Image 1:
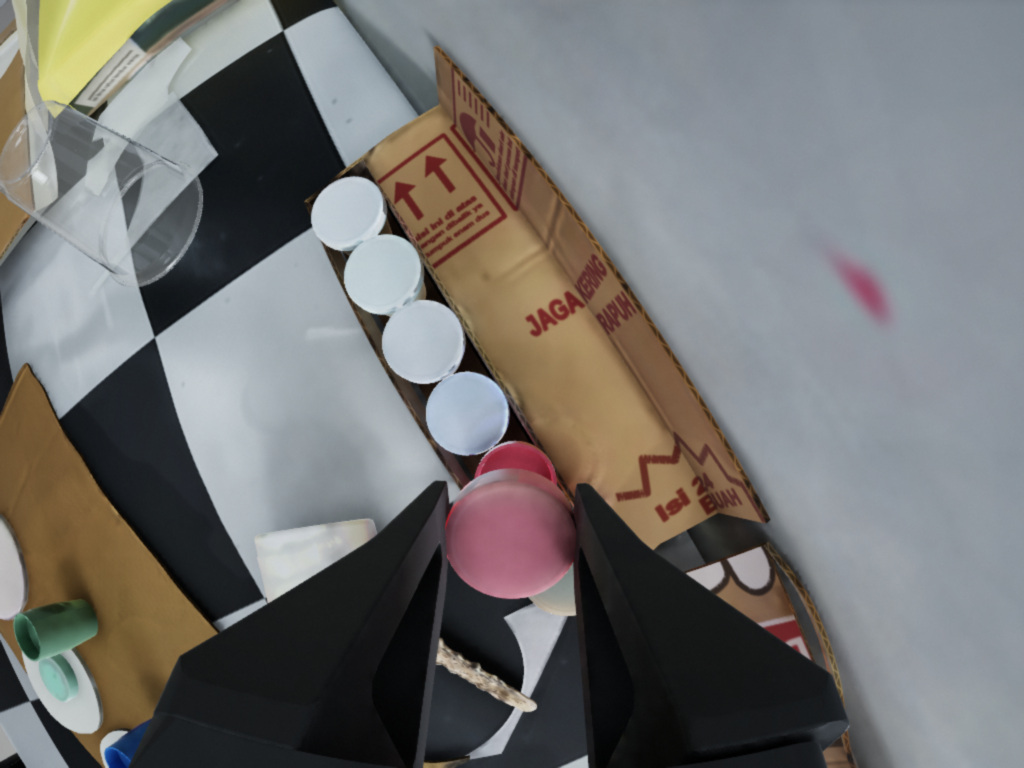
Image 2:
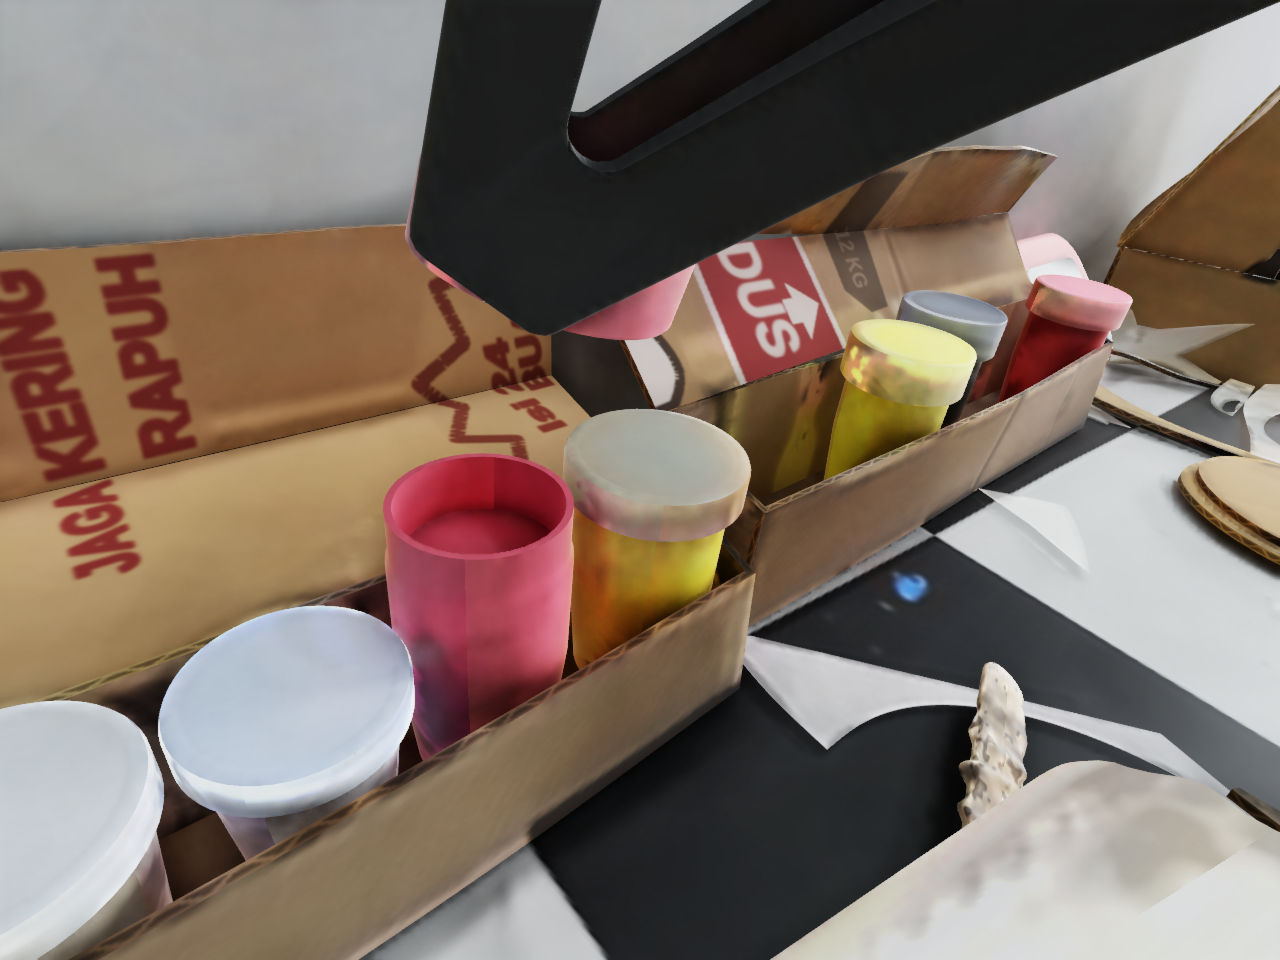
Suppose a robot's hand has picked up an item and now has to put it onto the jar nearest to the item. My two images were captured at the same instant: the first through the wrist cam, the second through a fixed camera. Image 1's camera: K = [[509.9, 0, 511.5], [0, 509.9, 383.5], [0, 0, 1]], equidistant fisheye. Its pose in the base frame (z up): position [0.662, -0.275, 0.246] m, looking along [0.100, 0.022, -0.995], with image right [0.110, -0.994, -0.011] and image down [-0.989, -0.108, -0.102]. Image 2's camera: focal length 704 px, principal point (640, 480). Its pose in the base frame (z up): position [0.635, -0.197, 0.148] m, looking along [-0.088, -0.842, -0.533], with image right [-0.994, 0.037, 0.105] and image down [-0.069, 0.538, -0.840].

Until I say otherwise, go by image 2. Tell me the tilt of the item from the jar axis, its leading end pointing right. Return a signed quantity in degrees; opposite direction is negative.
-14
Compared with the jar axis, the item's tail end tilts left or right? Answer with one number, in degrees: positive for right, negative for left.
+14
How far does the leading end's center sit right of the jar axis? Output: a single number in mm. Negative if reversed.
+7.4
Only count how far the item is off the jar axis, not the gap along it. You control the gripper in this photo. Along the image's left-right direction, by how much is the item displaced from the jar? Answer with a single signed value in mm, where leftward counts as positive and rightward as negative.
-7.4 mm
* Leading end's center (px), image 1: (511, 527)
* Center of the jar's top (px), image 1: (515, 484)
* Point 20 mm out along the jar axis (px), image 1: (515, 492)
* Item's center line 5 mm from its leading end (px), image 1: (511, 536)
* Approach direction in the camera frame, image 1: [0.01, 0.10, 0.99]
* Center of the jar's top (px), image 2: (481, 500)
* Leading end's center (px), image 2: (544, 276)
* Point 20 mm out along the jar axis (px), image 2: (478, 362)
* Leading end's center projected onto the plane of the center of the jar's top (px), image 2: (536, 504)
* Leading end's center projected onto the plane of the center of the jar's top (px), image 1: (512, 509)
